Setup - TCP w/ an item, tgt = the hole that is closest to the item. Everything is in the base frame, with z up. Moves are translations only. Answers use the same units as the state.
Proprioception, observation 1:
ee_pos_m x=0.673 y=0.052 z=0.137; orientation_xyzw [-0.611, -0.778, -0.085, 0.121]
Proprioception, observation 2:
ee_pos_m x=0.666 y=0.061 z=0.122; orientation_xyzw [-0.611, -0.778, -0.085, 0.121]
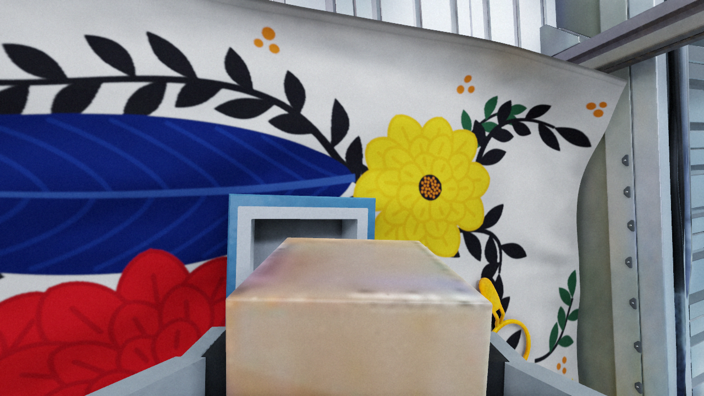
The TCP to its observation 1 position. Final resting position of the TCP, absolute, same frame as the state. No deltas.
x=0.673 y=0.052 z=0.137

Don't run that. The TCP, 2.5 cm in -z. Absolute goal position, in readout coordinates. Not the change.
x=0.666 y=0.061 z=0.097
